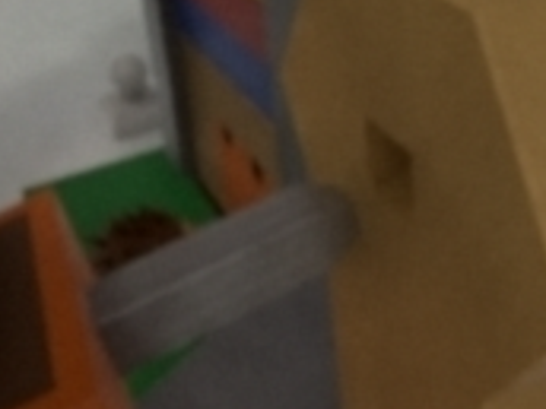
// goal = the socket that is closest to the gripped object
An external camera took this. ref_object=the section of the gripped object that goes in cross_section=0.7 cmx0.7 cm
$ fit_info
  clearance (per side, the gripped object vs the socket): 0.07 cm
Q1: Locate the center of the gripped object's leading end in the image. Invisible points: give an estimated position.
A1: (349, 207)
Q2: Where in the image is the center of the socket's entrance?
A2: (389, 170)
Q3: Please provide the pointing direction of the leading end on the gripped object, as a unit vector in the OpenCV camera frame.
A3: [0.90, -0.39, 0.21]
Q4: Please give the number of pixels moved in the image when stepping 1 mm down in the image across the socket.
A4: 10.5
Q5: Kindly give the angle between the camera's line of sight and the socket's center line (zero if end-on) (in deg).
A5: 64
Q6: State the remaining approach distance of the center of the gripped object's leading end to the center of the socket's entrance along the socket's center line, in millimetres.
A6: 1.7 mm
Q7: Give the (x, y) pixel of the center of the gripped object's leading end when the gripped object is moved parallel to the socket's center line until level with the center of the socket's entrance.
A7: (363, 201)
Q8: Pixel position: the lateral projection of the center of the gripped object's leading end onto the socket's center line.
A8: (373, 176)
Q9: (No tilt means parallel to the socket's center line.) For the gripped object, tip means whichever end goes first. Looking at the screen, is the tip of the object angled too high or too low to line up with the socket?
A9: Too high
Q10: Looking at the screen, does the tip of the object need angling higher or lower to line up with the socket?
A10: Lower
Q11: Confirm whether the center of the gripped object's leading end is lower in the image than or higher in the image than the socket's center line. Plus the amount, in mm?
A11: 2.0 mm lower
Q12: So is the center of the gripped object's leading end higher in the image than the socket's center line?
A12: no
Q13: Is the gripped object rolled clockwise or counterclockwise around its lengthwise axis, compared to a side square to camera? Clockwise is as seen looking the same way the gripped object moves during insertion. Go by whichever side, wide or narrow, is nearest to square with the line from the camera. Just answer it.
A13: clockwise
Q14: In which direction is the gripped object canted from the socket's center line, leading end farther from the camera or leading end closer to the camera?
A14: closer
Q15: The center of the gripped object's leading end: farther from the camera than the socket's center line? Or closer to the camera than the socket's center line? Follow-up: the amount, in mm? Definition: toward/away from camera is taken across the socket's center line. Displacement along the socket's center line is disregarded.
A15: 8.5 mm farther
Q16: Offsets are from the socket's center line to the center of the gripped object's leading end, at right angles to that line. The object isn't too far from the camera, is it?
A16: Yes, it is.
